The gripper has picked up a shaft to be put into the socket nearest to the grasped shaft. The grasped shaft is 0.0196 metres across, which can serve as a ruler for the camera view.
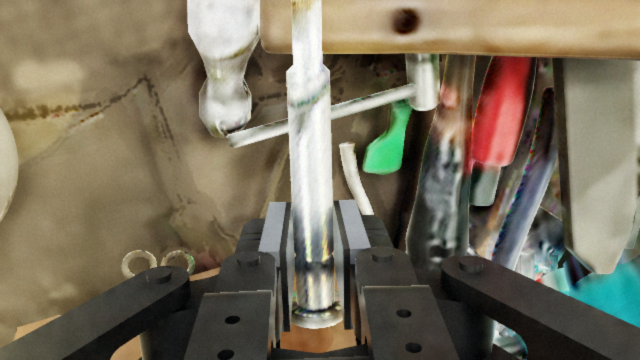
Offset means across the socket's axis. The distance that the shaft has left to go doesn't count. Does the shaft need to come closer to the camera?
Yes.
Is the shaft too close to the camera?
No.
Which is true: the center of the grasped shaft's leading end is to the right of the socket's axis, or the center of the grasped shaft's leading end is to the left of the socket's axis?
Right
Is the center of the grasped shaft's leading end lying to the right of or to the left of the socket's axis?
Right
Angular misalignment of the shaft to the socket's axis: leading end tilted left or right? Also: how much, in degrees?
6° left
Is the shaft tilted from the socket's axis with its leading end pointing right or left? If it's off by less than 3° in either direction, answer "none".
Left
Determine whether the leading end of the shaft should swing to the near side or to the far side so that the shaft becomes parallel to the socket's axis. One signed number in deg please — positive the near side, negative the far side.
-2
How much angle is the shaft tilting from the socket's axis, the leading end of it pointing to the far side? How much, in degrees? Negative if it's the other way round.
-2
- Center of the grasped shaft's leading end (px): (316, 313)
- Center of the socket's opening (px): (295, 339)
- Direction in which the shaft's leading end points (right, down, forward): [0.03, 0.96, 0.28]
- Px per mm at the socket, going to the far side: 2.0
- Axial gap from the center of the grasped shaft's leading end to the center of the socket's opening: 0.004 m
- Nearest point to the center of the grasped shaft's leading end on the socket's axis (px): (293, 328)
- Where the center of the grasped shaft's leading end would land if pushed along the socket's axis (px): (317, 324)
